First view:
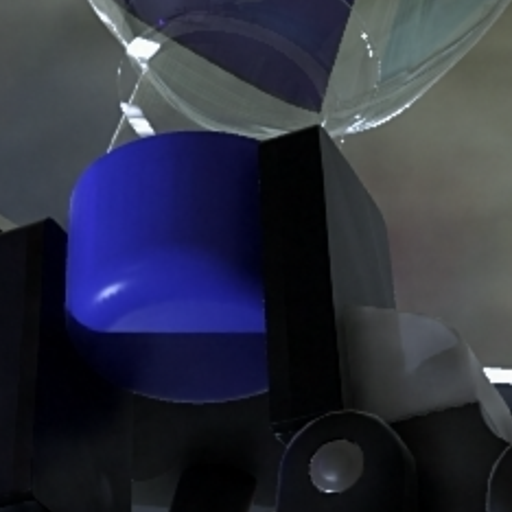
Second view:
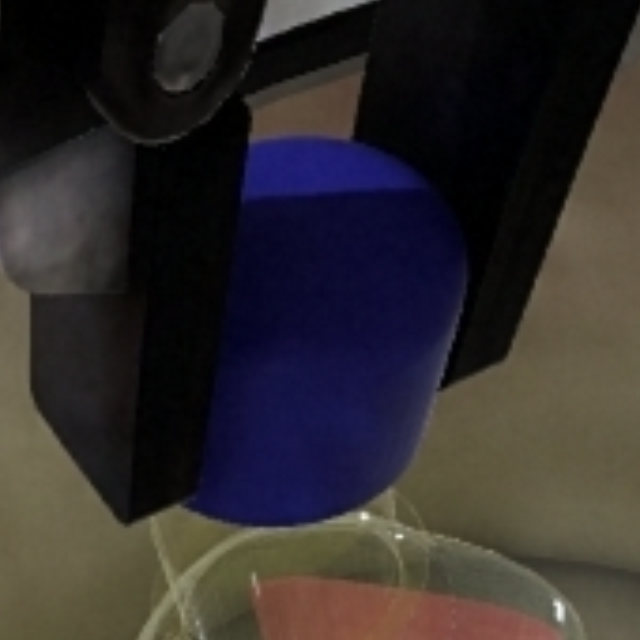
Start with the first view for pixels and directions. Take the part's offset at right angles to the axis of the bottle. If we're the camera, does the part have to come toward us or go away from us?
away from us
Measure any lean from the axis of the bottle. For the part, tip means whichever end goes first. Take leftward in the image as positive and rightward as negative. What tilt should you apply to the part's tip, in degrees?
-16.3°
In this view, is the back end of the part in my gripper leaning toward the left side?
No
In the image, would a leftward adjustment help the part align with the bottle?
Yes
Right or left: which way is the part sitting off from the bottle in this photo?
right
